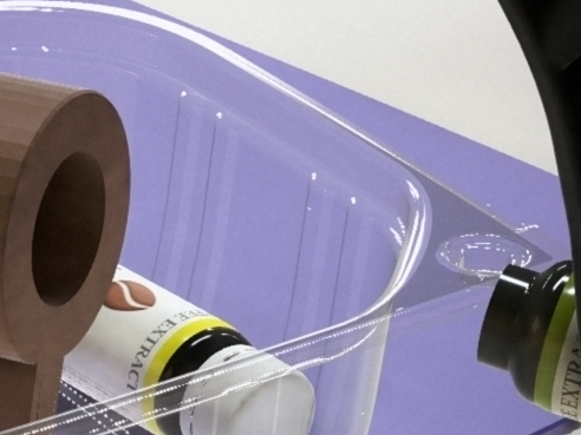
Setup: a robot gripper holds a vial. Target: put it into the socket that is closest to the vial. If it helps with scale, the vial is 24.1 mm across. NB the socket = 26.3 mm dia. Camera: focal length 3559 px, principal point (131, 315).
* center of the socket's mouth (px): (69, 228)
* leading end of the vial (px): (495, 313)
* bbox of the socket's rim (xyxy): [31, 150, 105, 306]
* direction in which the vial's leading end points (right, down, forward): [-0.91, -0.30, 0.28]
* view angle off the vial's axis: 79°
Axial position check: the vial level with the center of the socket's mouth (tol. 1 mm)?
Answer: no
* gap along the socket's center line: 74.8 mm
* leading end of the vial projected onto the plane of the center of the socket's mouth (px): (65, 222)
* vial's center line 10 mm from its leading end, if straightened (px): (556, 326)
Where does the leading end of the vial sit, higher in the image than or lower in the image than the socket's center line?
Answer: higher
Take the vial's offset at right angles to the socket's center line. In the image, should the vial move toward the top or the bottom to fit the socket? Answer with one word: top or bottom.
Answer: bottom
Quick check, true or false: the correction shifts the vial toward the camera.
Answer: False
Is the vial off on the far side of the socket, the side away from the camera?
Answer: No
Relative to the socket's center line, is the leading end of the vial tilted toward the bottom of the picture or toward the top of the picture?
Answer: up
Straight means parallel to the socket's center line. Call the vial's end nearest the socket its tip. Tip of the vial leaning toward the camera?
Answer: Yes
